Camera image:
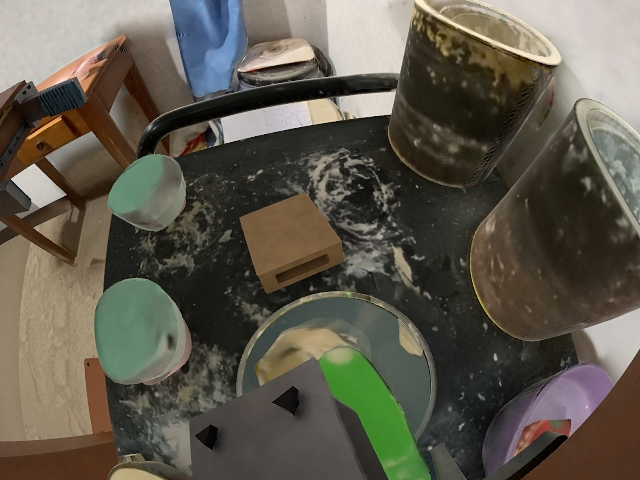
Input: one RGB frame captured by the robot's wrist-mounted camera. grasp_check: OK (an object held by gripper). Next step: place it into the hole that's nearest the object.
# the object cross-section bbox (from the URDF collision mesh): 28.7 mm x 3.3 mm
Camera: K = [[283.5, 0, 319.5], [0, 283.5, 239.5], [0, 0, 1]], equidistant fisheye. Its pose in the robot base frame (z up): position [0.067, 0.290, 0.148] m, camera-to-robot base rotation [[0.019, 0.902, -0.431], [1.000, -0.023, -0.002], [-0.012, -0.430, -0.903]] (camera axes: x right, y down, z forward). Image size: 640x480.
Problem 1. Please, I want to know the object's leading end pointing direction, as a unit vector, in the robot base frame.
[-0.88, -0.41, -0.26]
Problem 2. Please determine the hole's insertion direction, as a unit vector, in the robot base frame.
[-0.84, -0.36, -0.40]
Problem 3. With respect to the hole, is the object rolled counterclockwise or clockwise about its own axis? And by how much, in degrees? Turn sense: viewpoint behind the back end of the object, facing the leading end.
Clockwise, 15°
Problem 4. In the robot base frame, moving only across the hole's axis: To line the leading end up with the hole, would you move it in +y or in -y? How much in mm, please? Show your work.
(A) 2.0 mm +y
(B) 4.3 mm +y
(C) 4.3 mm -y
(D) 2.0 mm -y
Move right ≈ 4.8 mm, along [-0.43, 0.90, 0.08]
Move away from the camera ≈ 0.0 mm, along [0.34, 0.24, -0.91]
y: 4.8 × 0.9 + 0.0 × 0.24 = 4.3 mm
Answer: B
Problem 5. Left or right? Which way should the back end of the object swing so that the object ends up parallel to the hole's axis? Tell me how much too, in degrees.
Left, 1°
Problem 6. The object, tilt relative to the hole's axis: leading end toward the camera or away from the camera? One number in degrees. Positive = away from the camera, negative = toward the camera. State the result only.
-9
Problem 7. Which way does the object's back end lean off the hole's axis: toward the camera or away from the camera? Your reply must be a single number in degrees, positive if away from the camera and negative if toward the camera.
9
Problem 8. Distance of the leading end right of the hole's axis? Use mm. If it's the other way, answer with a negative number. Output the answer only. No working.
-4.8
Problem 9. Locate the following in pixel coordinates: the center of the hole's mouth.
(303, 268)
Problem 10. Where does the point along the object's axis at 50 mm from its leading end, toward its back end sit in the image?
(386, 442)
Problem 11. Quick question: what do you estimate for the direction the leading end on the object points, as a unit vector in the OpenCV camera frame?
[-0.42, -0.67, 0.61]
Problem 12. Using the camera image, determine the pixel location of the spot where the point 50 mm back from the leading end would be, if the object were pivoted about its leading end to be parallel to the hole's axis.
(384, 443)
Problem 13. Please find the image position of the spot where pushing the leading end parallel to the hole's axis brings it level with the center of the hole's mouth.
(295, 272)
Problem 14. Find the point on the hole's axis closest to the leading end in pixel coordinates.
(342, 343)
